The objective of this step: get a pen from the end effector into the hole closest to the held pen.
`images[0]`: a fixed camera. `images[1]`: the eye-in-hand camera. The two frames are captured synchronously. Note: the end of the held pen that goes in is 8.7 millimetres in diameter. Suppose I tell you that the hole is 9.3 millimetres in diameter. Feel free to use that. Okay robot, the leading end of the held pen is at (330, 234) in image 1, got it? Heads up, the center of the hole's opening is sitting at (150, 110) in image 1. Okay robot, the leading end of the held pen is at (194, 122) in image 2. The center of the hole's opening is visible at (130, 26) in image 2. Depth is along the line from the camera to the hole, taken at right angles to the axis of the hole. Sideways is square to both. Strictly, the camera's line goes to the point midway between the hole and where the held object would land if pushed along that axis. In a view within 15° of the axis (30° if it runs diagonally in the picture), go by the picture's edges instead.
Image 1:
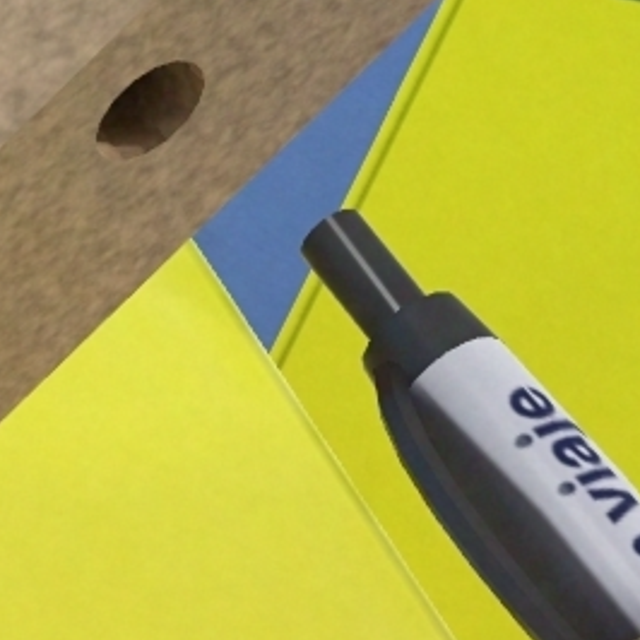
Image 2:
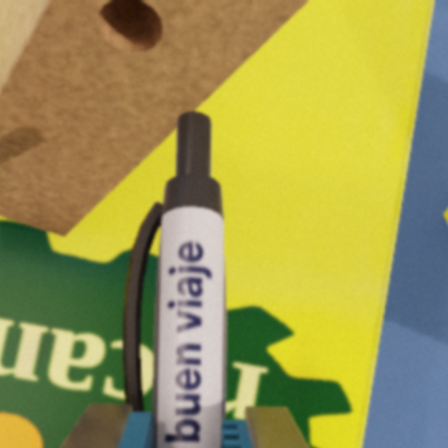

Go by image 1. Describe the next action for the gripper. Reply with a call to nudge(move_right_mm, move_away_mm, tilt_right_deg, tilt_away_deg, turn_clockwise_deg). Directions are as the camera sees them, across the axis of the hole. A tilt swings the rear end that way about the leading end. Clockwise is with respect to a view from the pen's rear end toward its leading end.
nudge(-3.8, -9.3, 2, -2, 0)
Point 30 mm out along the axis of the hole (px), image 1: (398, 394)
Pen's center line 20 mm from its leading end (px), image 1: (492, 434)
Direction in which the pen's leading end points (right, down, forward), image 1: [-0.55, -0.68, 0.49]
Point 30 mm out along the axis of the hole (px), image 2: (122, 225)
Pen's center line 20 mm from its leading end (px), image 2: (191, 255)
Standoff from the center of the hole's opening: 12.1 mm
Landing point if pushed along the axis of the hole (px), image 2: (196, 46)
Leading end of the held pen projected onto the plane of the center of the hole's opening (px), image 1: (233, 124)
